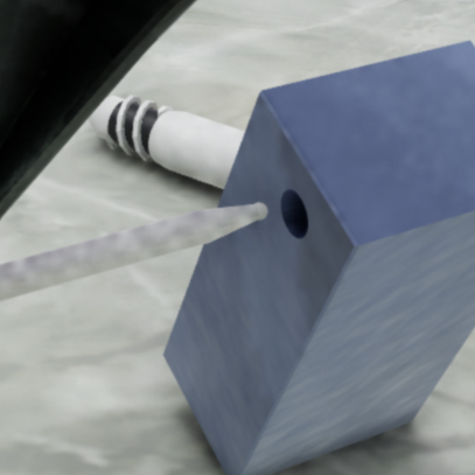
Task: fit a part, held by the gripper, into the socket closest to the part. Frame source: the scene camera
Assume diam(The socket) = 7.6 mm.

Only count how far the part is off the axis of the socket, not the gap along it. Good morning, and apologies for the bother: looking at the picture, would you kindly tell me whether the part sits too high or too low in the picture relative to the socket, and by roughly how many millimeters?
Too high, by 1.8 mm
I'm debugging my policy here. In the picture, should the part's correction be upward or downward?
Downward
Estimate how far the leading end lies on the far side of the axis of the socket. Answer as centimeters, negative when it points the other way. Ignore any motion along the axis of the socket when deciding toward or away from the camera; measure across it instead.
0.02
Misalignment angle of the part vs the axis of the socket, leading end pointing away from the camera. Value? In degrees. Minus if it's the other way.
-5
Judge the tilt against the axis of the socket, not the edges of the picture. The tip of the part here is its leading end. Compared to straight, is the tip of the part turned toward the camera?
Yes
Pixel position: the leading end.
x=266, y=209
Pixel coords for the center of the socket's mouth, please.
x=294, y=214
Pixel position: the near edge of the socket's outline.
x=306, y=210
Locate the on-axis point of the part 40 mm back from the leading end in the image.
x=10, y=280
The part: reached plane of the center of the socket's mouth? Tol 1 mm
no
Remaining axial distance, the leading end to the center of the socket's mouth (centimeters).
0.41 cm
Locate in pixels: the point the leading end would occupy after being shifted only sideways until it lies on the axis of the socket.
x=270, y=220
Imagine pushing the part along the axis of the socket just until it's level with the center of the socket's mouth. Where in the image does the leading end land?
x=290, y=202
